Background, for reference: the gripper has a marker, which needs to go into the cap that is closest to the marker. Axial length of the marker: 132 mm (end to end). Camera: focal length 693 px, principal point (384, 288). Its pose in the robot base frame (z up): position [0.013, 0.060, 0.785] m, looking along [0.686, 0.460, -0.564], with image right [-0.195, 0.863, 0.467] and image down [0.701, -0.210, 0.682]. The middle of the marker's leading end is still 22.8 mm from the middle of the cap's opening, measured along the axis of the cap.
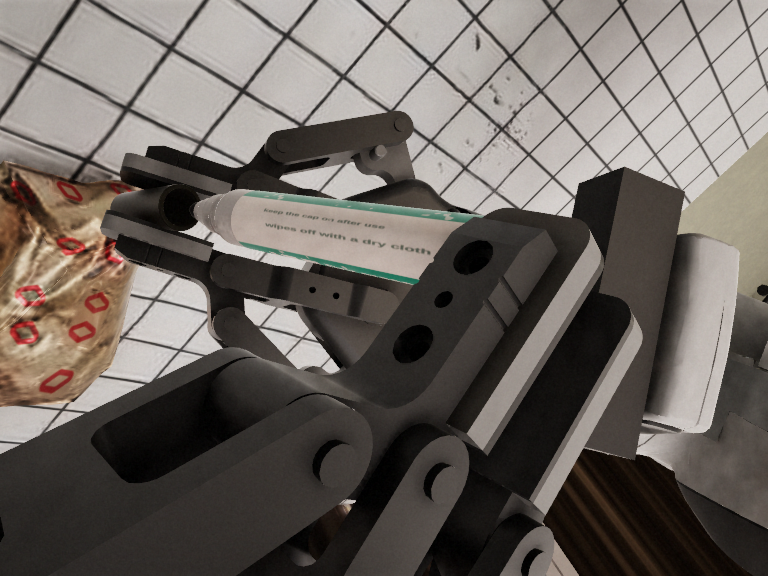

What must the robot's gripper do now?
Tilt the marker's back end 6° up in the image, pivoting on its leading end. Shift the marker 9.0 mm farther from the camera. Then push it straight in.

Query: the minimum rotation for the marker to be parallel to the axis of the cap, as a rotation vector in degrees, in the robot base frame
[-2, -6, 0]

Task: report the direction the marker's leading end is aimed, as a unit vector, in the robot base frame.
[0.51, -0.23, -0.83]

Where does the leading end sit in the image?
(190, 209)

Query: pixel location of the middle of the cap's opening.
(181, 207)

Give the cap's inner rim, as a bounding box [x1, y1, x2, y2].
[163, 188, 198, 226]

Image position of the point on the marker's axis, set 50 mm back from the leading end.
(284, 224)

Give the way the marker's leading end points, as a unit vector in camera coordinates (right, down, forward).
[-0.68, -0.16, 0.71]

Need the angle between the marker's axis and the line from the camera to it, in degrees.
28°

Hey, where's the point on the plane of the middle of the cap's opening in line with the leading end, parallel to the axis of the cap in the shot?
(156, 211)
